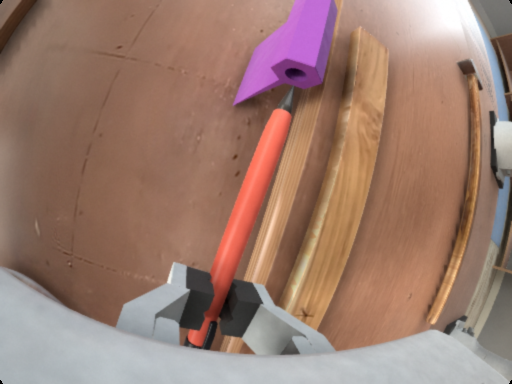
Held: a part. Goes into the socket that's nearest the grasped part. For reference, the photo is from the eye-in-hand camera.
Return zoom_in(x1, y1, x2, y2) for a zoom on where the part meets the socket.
zoom_in(240, 40, 360, 160)
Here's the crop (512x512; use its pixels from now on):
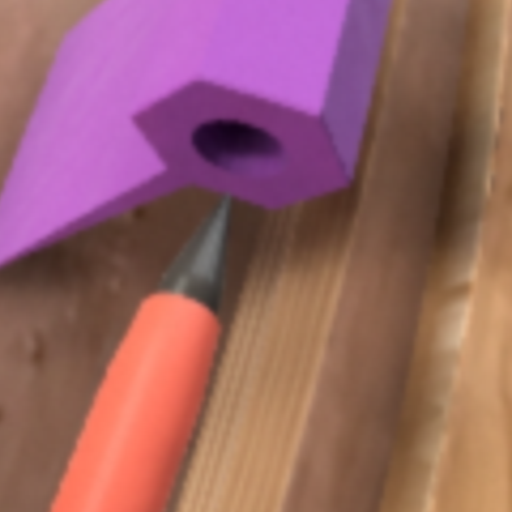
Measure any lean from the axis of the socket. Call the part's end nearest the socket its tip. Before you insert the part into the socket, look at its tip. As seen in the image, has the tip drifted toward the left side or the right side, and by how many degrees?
The right side, 4 degrees
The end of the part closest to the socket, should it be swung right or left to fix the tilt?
It should be swung left.
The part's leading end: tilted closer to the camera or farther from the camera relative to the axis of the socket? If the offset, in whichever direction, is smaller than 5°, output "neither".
neither
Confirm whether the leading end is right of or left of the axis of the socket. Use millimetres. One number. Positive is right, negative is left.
0
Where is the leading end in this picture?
(228, 195)
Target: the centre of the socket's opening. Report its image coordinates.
(239, 149)
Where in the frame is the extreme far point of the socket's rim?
(232, 173)
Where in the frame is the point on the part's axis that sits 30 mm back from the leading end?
(121, 475)
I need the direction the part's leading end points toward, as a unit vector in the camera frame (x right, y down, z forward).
[0.35, -0.94, 0.04]
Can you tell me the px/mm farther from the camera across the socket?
5.3
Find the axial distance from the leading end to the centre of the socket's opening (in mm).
5 mm
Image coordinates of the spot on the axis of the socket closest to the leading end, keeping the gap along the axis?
(227, 192)
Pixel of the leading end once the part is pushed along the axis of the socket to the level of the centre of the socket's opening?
(241, 152)
